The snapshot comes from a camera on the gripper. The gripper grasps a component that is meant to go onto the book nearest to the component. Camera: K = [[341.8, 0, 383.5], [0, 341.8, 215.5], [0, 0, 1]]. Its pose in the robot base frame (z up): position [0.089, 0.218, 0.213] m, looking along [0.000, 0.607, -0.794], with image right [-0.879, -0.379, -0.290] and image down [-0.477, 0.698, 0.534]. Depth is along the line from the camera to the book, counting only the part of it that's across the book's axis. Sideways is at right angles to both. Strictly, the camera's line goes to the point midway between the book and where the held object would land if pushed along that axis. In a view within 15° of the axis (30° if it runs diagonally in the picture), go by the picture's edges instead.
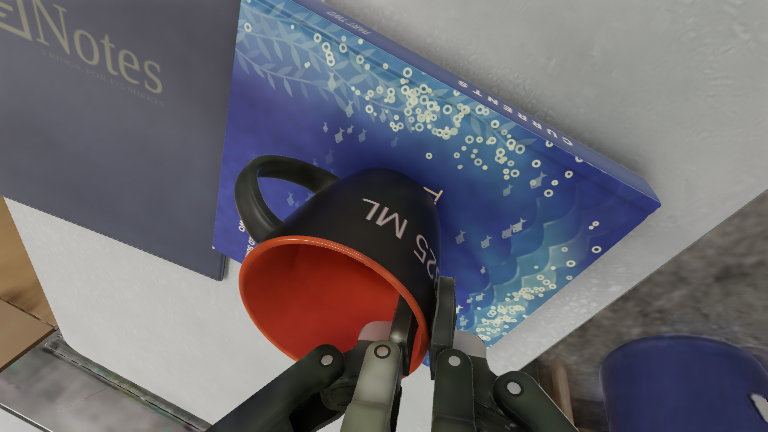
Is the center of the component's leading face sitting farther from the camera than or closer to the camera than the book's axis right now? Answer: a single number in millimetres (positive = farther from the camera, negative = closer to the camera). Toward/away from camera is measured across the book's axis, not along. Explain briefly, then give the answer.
Leading end at x=384, y=218, book at x=375, y=233
Gap along the axis ≈ 4.6 mm
Pushed straight on, it lands at x=386, y=214
Its miss has a component of 22.0 px closer to the camera
Scale that way ≈ 1.17 px/mm
Offset = 22.0 / 1.17 = 18.8 mm
Answer: -18.8

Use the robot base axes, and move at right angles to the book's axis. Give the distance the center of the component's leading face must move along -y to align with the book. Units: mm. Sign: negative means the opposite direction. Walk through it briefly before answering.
Move right ≈ -0.5 mm, along [-1.00, 0.00, 0.00]
Move farther from the camera ≈ 18.8 mm, along [0.00, 1.00, 0.00]
y: -0.5 × 0.0 + 18.8 × 1.0 = 18.8 mm
Answer: -18.8

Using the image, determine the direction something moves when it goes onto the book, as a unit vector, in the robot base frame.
[0.00, 0.00, -1.00]

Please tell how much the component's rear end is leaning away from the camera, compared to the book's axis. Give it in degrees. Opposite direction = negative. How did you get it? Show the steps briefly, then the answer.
If it were straight, the component would be seen about 38° from end-on
It's seen about 37° from end-on
Its rear end leans 38 - 37 = 1° closer to the camera, so its leading end points farther from the camera
Answer: -1

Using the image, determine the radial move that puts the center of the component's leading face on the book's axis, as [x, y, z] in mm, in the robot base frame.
[0.4, 18.8, 0.0]

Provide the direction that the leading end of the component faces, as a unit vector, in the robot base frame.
[-0.01, 0.01, -1.00]

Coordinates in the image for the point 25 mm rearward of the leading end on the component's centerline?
x=371, y=241

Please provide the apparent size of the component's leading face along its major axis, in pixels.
112

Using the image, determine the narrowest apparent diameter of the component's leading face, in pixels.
90

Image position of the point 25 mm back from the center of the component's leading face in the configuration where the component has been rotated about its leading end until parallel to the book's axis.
x=371, y=241
